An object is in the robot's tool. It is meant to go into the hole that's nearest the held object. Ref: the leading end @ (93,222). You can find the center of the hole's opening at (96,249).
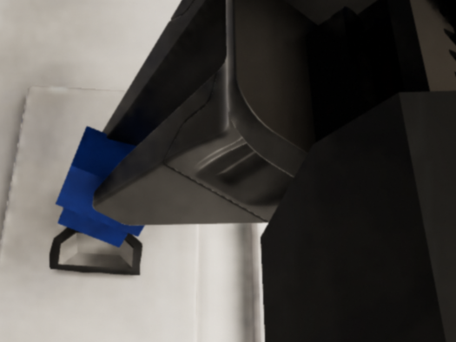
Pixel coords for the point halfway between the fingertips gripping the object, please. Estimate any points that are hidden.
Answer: (113,189)

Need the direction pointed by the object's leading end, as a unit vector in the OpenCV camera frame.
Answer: [-0.29, 0.55, 0.79]

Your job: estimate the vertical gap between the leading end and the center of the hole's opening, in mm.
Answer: 6

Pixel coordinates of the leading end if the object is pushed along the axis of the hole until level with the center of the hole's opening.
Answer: (93,235)

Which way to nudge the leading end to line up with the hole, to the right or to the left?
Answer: right

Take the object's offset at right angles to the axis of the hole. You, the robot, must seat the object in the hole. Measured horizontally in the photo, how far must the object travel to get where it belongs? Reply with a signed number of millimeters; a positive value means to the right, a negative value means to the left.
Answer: +1 mm

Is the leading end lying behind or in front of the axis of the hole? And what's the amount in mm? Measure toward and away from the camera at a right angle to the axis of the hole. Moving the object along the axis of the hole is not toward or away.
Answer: 4 mm behind

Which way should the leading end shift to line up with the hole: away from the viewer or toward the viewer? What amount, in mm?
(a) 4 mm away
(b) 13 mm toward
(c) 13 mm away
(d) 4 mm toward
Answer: d

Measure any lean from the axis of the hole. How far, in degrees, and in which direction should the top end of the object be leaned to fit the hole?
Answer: 16° to the left

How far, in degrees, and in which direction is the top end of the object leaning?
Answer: 16° to the right
